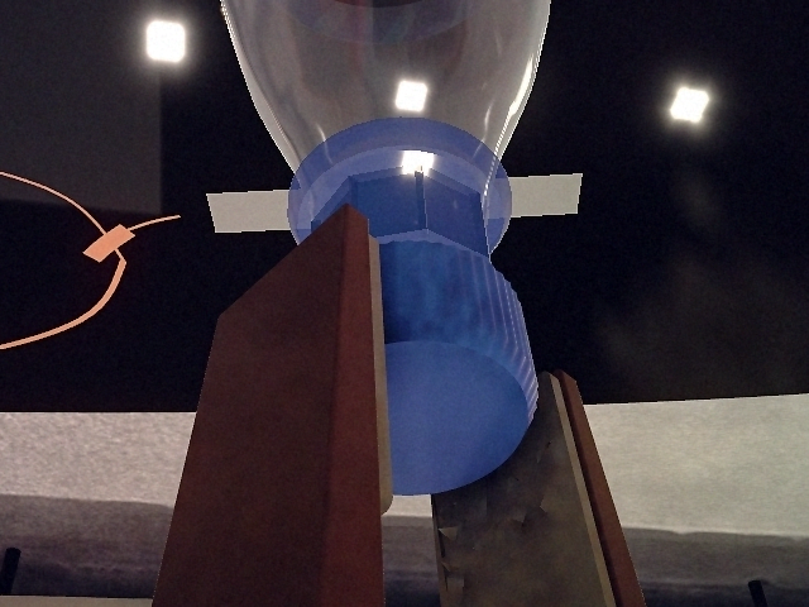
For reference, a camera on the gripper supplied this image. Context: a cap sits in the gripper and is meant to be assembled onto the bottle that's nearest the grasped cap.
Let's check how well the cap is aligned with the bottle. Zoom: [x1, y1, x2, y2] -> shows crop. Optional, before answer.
[190, 120, 530, 460]
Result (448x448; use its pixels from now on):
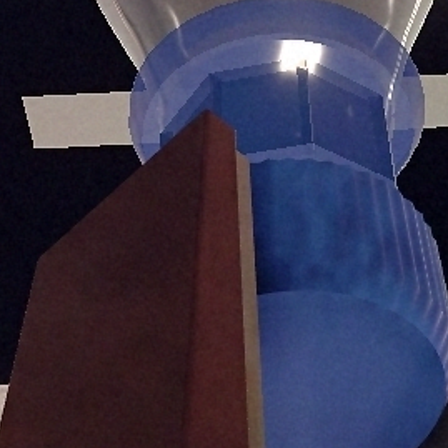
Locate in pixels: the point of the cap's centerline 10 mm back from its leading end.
(292, 352)
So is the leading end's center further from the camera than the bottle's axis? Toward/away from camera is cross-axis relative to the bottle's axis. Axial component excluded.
Yes
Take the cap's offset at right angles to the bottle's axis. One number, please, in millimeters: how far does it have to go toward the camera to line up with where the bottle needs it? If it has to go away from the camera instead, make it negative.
+2.9 mm
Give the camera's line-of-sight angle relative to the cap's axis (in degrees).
43
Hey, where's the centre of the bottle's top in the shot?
(284, 233)
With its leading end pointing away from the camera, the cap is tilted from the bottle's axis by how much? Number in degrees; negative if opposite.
8
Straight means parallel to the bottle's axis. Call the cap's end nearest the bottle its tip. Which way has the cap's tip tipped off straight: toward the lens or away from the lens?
Away from the lens, by 8°.
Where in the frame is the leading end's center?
(287, 279)
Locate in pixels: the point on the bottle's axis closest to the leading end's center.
(286, 260)
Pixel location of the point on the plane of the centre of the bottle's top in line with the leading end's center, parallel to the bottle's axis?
(285, 252)
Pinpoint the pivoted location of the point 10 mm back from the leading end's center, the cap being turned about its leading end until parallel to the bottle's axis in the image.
(292, 361)
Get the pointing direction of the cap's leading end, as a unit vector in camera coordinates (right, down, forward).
[-0.05, -0.65, 0.76]
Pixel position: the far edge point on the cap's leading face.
(293, 383)
